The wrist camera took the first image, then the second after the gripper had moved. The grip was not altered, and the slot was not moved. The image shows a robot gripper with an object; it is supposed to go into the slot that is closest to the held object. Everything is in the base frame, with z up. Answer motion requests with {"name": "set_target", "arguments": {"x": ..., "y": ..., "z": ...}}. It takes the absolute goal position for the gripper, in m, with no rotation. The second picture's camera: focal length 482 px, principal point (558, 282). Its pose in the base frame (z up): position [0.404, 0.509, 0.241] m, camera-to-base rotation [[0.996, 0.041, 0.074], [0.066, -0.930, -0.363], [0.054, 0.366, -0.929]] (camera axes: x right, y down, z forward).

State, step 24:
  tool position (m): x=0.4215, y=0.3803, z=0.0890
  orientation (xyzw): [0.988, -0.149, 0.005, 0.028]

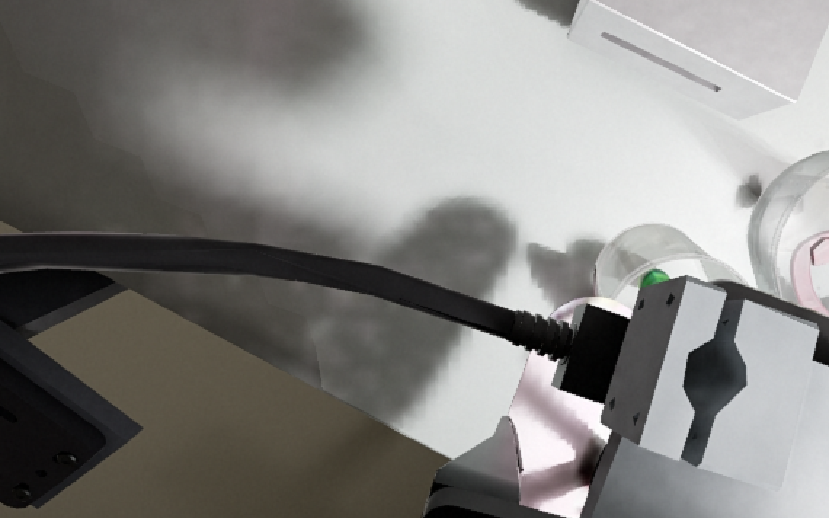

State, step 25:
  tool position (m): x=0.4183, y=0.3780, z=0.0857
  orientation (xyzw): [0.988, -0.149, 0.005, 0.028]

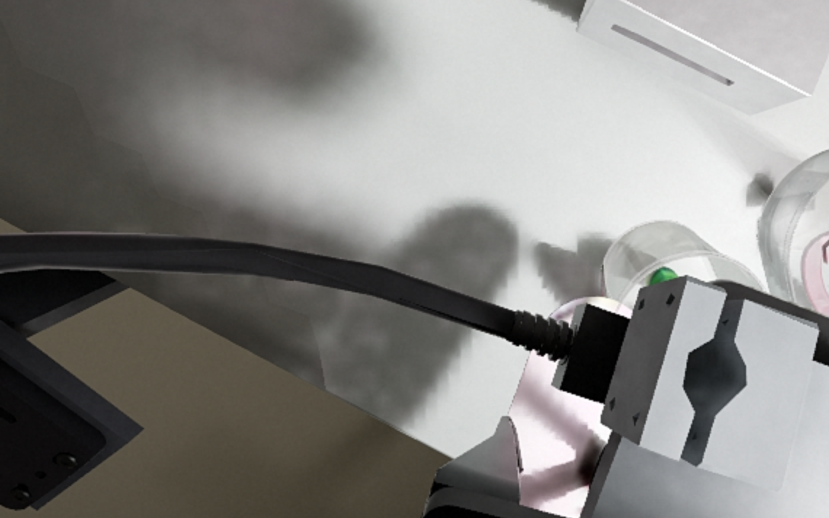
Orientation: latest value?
[0.988, -0.149, 0.005, 0.028]
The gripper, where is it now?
x=0.4183, y=0.3780, z=0.0857
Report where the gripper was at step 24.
x=0.4215, y=0.3803, z=0.0890
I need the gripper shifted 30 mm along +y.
{"name": "set_target", "arguments": {"x": 0.4183, "y": 0.4080, "z": 0.0857}}
